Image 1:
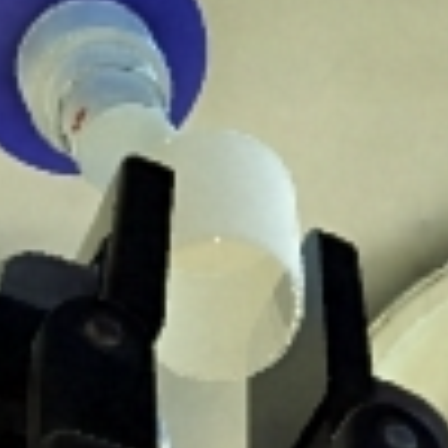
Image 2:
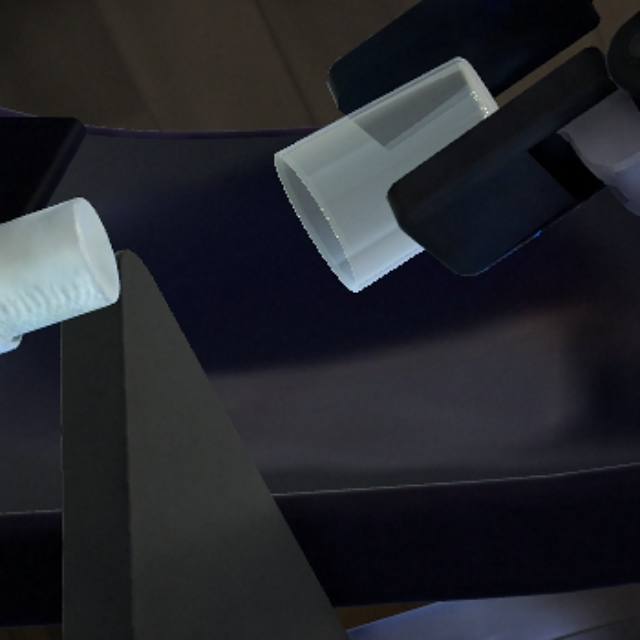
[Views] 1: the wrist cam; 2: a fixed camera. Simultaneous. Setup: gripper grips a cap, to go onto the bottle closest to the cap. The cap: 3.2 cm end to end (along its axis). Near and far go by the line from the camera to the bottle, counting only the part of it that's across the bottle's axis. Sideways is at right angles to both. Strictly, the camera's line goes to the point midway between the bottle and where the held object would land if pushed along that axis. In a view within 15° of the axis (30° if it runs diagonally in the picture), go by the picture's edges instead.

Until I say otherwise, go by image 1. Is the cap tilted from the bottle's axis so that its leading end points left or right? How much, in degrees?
Right, 10 degrees
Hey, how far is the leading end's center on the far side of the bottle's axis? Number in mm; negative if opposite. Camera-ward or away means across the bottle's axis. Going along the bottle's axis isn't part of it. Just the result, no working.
-1
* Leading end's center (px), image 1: (210, 205)
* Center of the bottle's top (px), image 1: (128, 152)
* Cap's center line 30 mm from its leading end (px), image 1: (219, 306)
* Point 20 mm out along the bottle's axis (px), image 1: (150, 199)
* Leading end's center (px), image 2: (315, 223)
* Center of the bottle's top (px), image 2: (99, 248)
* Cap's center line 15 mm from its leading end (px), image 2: (401, 173)
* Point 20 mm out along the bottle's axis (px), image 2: (219, 206)
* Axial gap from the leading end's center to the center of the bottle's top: 33 mm
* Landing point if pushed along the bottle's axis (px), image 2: (118, 292)
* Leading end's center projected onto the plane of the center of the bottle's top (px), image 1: (167, 128)
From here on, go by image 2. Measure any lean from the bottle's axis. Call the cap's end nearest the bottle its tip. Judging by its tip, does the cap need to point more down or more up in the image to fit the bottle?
up
